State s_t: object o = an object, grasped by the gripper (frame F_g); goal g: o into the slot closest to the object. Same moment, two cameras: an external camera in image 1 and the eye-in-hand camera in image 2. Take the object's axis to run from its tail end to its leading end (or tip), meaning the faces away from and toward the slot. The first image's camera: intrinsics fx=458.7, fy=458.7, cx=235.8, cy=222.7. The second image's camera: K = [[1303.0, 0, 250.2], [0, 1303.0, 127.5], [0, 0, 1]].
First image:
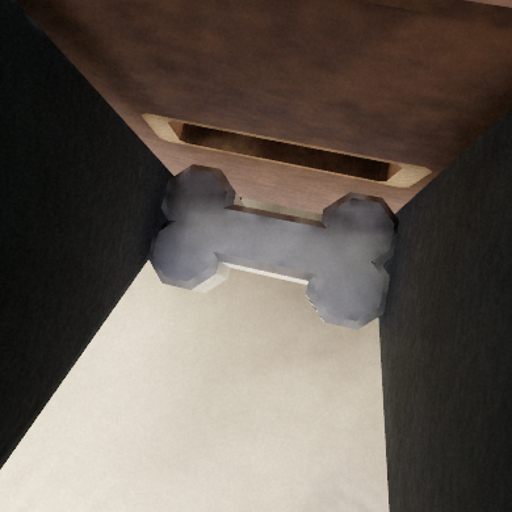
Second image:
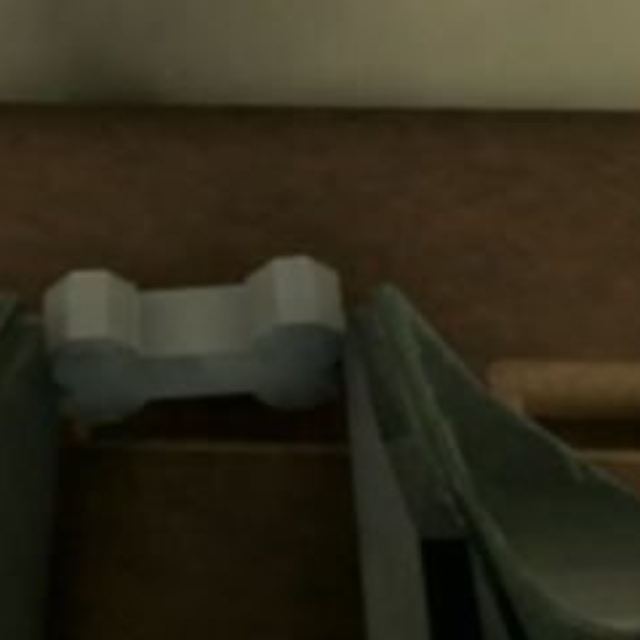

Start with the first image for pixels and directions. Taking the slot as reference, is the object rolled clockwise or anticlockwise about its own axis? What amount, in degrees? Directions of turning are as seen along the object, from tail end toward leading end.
6 deg anticlockwise
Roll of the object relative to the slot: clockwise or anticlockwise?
anticlockwise
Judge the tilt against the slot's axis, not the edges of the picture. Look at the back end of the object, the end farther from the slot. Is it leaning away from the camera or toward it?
Toward it
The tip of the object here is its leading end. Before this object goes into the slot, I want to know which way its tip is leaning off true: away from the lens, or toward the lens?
Away from the lens
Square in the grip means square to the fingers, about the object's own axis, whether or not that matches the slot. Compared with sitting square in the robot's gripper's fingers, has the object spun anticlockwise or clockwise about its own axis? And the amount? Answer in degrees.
2 deg anticlockwise
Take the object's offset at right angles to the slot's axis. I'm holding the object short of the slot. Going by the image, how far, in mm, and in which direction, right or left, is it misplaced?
1.7 mm, right
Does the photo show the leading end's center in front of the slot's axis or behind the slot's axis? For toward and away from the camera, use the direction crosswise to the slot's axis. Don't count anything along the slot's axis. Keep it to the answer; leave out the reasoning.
in front
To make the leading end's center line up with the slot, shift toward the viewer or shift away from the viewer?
away
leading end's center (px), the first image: (285, 188)
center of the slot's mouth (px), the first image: (281, 152)
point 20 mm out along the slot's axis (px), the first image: (252, 286)
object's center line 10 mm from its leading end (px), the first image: (270, 255)
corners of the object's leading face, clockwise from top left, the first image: (180, 159), (395, 197), (384, 214), (198, 180)
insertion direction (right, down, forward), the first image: [0.22, -0.97, 0.09]
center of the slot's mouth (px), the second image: (215, 401)
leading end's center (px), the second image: (199, 381)
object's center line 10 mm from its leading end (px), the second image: (194, 334)
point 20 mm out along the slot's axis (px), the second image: (208, 297)
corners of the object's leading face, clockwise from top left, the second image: (73, 353), (319, 335), (329, 410), (71, 429)
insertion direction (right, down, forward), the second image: [0.02, 0.71, 0.71]
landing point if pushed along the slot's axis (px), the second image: (201, 406)
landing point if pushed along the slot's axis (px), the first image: (292, 153)
